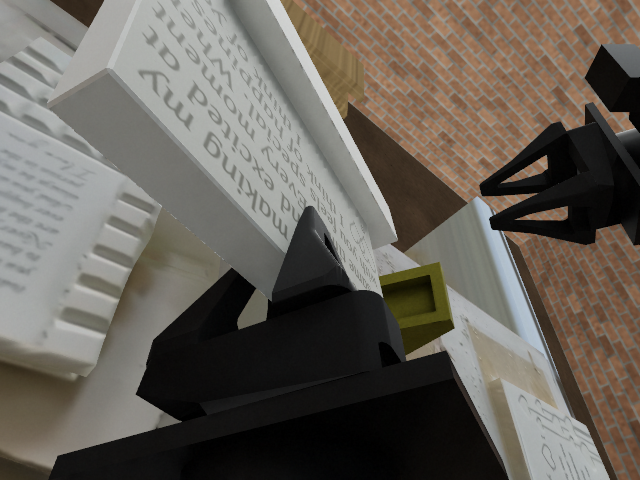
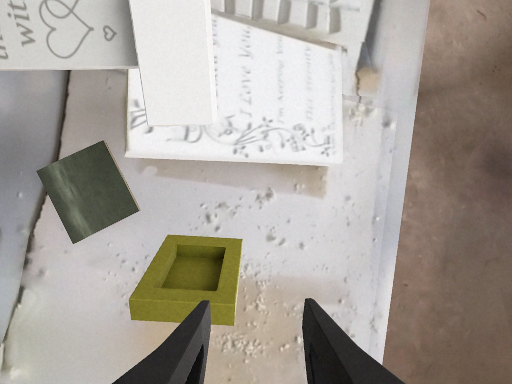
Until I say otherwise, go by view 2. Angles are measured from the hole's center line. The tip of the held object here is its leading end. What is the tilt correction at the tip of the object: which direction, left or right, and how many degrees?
Left, 4.1°
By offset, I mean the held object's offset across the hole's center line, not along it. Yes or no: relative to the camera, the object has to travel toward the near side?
Yes
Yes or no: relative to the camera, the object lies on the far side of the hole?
Yes
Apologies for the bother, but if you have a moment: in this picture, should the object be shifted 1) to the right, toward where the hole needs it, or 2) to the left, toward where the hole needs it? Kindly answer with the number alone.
1
